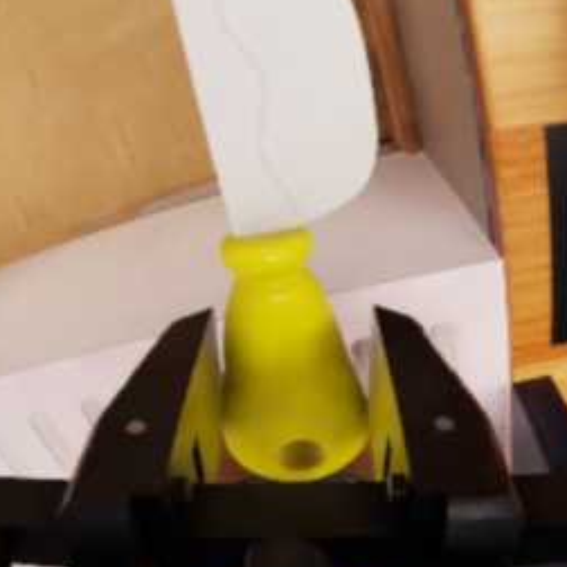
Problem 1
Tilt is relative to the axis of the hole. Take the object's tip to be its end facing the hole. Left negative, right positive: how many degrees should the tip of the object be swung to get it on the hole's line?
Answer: -4°
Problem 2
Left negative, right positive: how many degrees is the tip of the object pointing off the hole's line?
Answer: 4°
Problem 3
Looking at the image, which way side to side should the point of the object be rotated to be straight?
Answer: Left
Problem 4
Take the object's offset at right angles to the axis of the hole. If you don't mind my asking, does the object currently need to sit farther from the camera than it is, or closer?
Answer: closer
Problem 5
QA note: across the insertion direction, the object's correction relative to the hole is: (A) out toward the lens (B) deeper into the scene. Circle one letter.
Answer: A
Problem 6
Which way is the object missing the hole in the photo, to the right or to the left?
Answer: It's missing it to the right.
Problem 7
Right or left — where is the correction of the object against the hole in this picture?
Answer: Left
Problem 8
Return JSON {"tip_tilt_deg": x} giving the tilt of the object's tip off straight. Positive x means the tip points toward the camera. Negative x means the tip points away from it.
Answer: {"tip_tilt_deg": 2}
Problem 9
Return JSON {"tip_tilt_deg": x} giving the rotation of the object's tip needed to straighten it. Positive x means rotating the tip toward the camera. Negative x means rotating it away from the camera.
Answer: {"tip_tilt_deg": -2}
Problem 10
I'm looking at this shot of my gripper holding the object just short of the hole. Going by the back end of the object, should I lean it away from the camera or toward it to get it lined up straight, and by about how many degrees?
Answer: Toward the camera, 2°
